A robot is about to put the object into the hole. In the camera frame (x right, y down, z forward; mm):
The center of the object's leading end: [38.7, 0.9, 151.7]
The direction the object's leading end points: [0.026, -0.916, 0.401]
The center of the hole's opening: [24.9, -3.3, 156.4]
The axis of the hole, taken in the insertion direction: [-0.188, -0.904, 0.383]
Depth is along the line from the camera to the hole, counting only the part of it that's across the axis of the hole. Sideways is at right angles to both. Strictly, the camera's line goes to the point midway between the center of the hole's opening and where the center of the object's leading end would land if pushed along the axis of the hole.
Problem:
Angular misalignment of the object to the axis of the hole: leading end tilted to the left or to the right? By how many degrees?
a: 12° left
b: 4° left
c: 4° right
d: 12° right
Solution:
d
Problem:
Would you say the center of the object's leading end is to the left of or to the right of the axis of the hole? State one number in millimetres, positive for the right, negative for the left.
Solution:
12.7
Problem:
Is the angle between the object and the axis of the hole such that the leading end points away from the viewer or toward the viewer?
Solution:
away
